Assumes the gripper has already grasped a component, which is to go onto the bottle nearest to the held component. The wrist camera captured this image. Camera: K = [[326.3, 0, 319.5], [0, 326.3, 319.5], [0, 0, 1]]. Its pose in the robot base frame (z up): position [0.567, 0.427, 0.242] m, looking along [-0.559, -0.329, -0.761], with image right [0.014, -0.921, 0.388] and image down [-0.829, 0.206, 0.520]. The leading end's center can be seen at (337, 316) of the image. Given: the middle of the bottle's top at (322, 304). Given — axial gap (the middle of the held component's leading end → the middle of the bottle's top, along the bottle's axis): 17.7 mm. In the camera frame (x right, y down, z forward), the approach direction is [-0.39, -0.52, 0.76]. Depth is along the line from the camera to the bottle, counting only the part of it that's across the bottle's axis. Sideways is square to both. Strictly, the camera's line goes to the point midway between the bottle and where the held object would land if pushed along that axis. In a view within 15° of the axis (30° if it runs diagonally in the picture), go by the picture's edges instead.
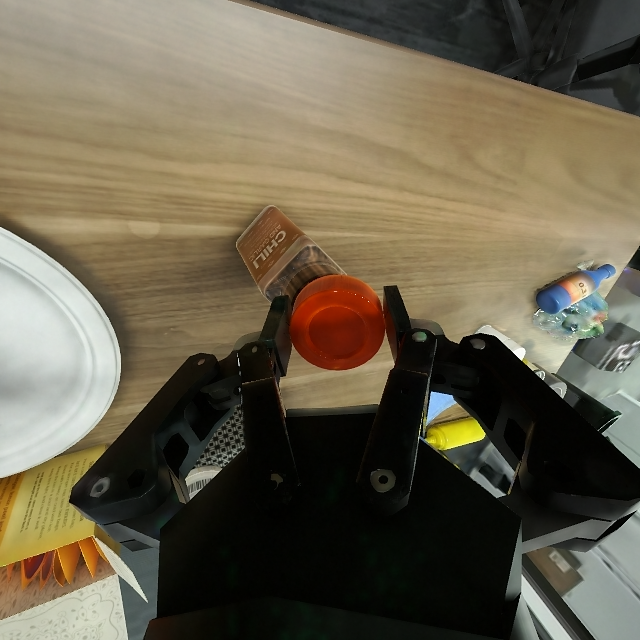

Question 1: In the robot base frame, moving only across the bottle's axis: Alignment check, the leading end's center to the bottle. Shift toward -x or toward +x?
-x
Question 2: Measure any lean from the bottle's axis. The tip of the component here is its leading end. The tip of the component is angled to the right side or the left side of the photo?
It is angled to the right side.
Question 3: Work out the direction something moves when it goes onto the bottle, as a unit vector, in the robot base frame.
[0.00, 0.00, -1.00]
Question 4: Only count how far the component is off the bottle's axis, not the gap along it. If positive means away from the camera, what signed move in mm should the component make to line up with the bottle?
+2.6 mm
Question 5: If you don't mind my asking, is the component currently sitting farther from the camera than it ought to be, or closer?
closer
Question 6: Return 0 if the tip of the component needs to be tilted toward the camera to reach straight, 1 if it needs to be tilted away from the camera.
0
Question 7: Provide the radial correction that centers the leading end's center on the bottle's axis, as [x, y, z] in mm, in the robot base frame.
[-3.3, 0.2, 0.0]
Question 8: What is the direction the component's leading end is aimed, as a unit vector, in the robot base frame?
[-0.07, -0.45, -0.89]
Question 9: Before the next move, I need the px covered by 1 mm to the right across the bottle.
1.8
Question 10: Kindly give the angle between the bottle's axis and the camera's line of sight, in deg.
39
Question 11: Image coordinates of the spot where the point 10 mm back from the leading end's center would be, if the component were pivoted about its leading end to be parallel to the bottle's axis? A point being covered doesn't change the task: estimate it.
(346, 327)
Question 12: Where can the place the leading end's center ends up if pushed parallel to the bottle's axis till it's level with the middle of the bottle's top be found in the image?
(323, 299)
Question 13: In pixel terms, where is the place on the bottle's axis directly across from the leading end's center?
(336, 321)
